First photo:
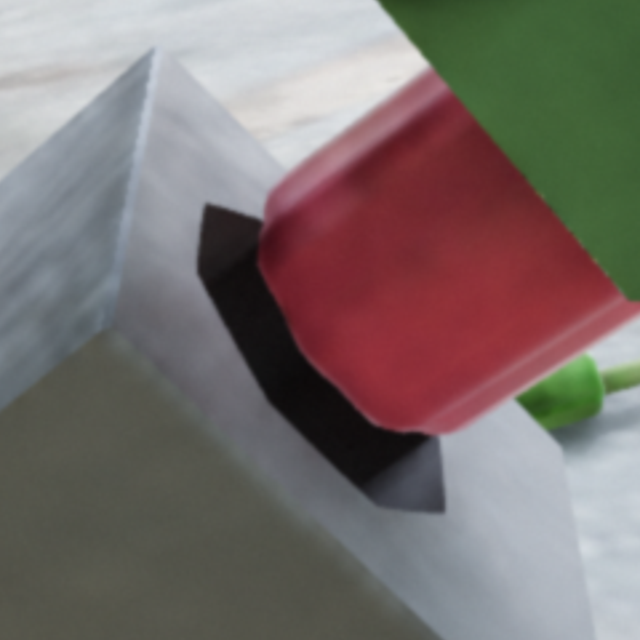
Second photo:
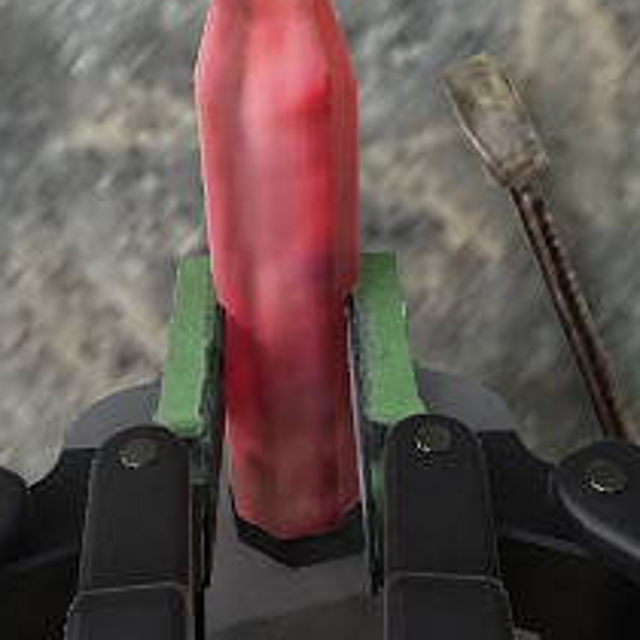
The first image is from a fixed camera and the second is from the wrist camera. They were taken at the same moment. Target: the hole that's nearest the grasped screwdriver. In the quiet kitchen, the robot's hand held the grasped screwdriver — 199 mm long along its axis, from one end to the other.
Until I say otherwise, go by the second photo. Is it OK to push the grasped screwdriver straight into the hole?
No. Swing the grasped screwdriver's rear end 3.6° left, pivoting on its leading end. Shift the grasped screwdriver 2.3 mm right. Then guide it straight in.
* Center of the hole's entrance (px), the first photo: (324, 356)
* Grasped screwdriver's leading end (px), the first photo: (339, 324)
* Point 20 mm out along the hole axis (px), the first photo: (531, 202)
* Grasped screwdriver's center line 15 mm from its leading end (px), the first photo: (494, 217)
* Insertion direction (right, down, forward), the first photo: [-0.69, 0.57, 0.44]
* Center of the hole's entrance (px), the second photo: (309, 495)
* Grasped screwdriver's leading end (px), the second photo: (296, 492)
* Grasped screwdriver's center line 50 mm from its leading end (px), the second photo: (281, 257)
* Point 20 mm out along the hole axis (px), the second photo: (297, 411)
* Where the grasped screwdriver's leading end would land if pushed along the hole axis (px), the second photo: (297, 499)
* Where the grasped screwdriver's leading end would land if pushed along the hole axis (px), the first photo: (320, 338)
